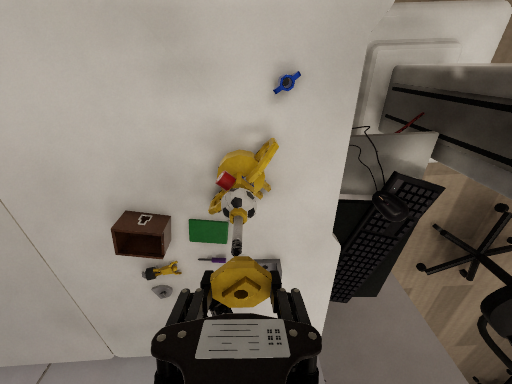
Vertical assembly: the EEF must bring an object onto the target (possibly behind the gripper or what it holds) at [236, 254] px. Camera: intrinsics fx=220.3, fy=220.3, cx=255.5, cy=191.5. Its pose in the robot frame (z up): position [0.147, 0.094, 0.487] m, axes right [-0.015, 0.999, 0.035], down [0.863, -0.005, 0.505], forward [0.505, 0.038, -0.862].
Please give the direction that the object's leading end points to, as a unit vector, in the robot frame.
[0.02, 0.00, -1.00]

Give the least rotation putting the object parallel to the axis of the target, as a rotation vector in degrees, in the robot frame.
[0, 1, 0]

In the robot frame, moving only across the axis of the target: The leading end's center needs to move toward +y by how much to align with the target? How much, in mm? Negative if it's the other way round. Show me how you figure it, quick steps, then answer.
Move to the right ≈ -5.4 mm, along [0.05, 1.00, 0.00]
Move further from the camera ≈ -3.0 mm, along [1.00, -0.05, 0.00]
y: -5.4 × 1.0 + -3.0 × -0.05 = -5.2 mm
Answer: -5.2

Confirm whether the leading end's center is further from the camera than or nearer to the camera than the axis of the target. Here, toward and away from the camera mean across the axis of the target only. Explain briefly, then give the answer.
Leading end at (241, 267), target at (236, 254)
Gap along the axis ≈ 12.4 mm
Pushed straight on, it lands at (242, 256)
Its miss has a component of 2.4 px further from the camera
Scale that way ≈ 0.78 px/mm
Offset = 2.4 / 0.78 = 3.1 mm
Answer: Further

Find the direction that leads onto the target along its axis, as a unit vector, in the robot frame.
[0.00, 0.00, -1.00]

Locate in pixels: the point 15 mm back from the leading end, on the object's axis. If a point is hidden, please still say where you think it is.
(241, 281)

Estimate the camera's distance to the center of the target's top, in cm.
21.2 cm

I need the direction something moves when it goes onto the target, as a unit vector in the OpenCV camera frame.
[-0.03, -0.51, 0.86]

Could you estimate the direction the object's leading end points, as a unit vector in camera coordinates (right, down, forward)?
[-0.04, -0.49, 0.87]

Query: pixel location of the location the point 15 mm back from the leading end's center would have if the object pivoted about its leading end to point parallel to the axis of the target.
(241, 282)
